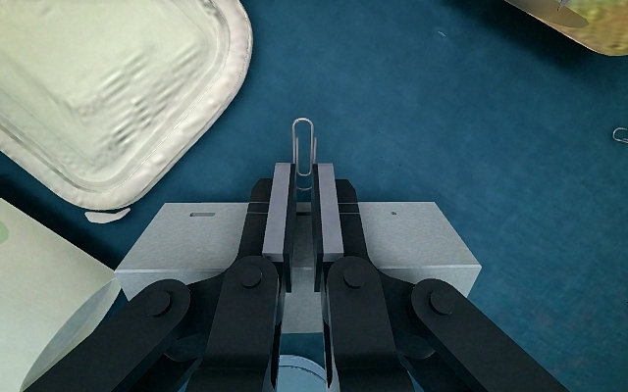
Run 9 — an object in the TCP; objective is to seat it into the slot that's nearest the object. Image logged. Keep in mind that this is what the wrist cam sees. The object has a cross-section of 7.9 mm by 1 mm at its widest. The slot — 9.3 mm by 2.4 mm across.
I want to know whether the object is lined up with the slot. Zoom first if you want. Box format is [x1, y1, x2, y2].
[230, 90, 360, 220]
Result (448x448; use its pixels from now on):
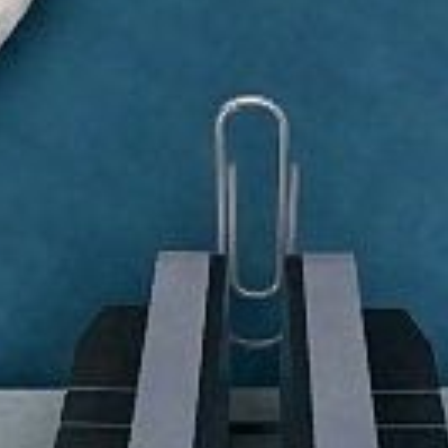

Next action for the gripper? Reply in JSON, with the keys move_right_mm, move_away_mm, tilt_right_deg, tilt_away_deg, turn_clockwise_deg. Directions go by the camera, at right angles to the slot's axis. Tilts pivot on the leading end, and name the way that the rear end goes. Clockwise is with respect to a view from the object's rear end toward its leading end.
{"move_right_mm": -1.7, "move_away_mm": -1.6, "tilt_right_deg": 0, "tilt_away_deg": 7, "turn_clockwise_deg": -1}

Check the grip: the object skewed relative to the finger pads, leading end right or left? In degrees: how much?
0°

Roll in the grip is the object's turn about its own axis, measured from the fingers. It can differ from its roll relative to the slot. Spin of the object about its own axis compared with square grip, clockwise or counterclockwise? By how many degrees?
0°
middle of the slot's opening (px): [240, 428]
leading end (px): [255, 348]
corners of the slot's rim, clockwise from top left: [199, 422], [281, 422], [282, 434], [198, 435]
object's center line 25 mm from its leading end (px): [257, 132]
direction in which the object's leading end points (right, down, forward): [-0.03, 0.77, 0.64]
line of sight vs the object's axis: 51°
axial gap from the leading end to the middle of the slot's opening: 9.5 mm
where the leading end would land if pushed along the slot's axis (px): [255, 420]
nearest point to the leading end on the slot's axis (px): [239, 356]
